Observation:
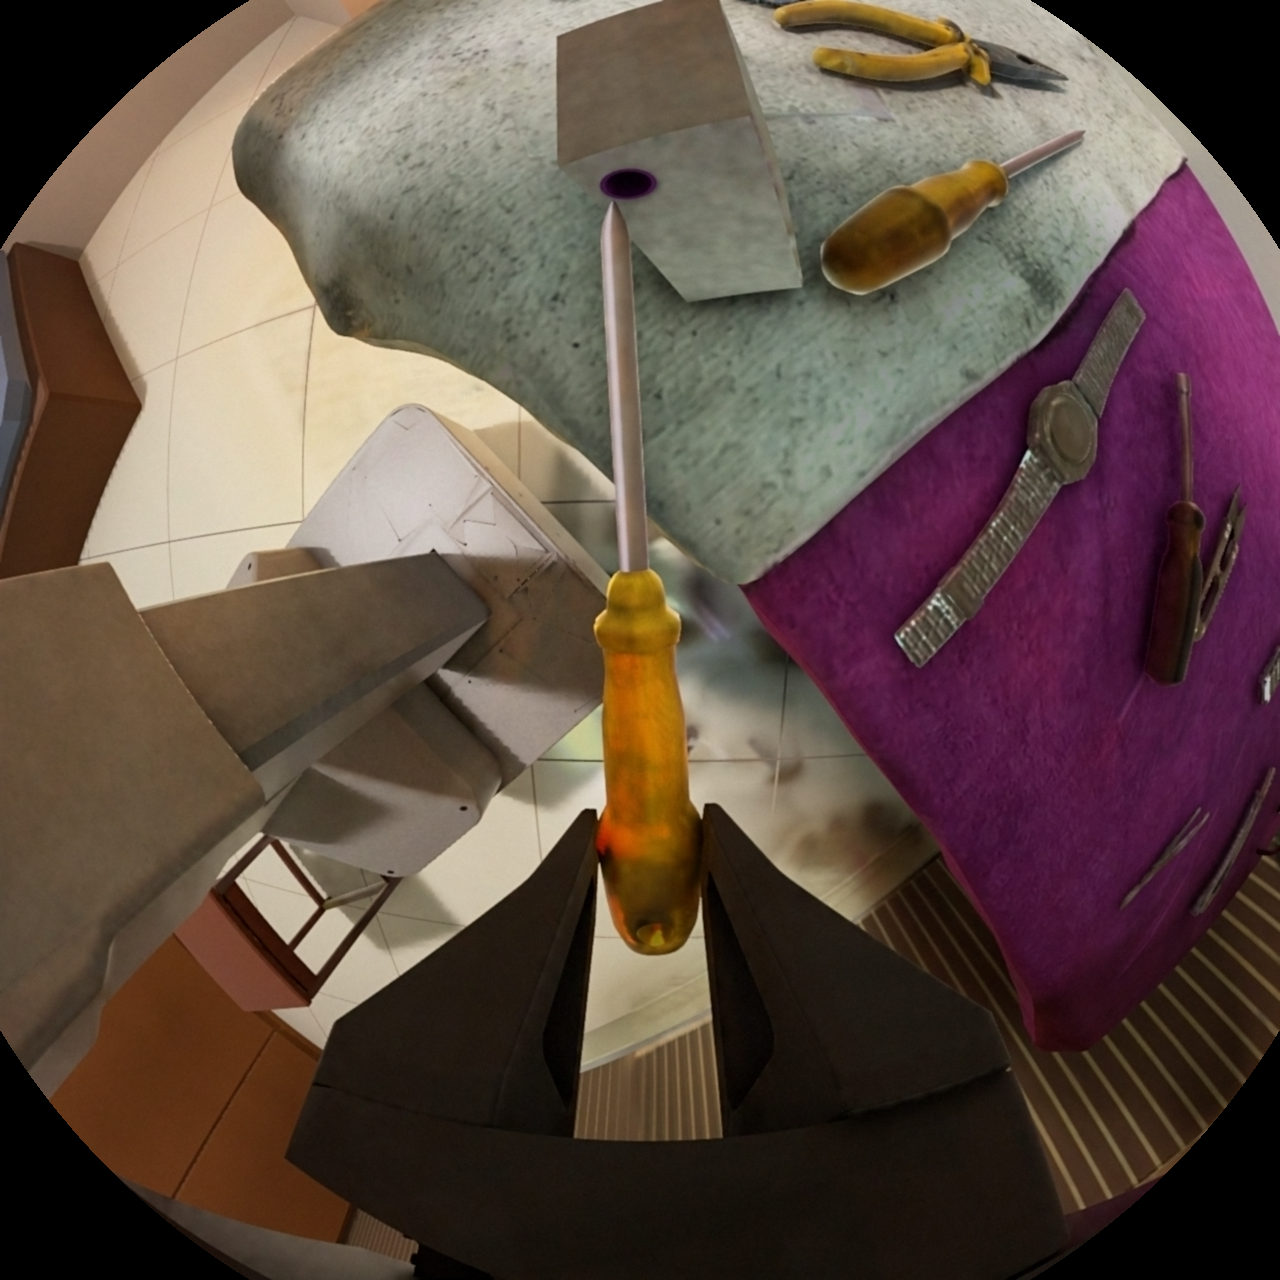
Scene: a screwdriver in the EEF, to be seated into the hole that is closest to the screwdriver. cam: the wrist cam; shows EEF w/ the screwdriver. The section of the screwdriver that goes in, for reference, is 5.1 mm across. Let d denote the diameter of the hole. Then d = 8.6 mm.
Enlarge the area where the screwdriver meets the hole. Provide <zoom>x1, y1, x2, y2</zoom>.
<zoom>470, 140, 690, 360</zoom>
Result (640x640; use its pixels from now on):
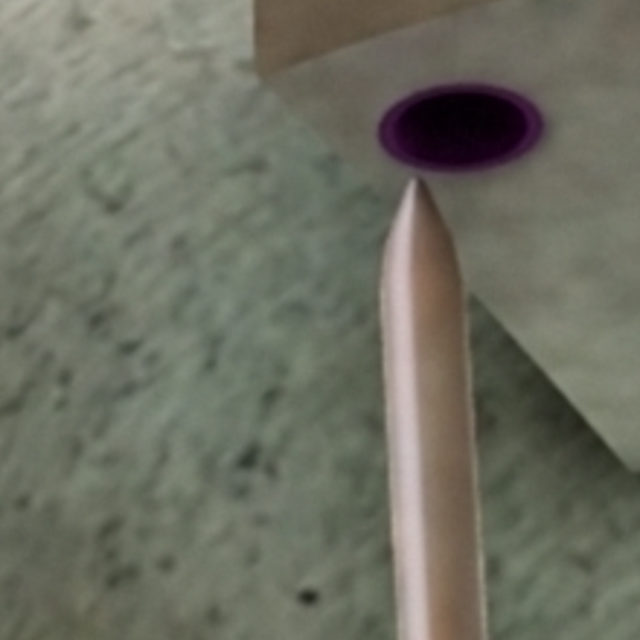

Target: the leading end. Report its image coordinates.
(416, 182)

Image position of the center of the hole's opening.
(460, 129)

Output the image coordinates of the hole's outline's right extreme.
(529, 126)

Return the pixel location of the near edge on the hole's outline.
(458, 91)

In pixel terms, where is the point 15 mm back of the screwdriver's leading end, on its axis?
(427, 376)

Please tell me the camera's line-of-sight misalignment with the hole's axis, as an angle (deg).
52

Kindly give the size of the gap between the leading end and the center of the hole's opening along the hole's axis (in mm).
4.1

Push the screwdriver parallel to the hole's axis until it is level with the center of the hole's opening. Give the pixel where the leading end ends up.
(413, 135)

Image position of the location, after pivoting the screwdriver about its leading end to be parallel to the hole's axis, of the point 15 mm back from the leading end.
(430, 368)

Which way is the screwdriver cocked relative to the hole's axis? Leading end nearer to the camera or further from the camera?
Nearer

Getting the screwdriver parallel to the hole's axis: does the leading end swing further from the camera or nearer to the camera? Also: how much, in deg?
4° further

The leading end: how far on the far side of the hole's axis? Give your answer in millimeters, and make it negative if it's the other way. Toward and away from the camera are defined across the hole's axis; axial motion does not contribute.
0.3

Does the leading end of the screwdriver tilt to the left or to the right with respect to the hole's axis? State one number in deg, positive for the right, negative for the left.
1
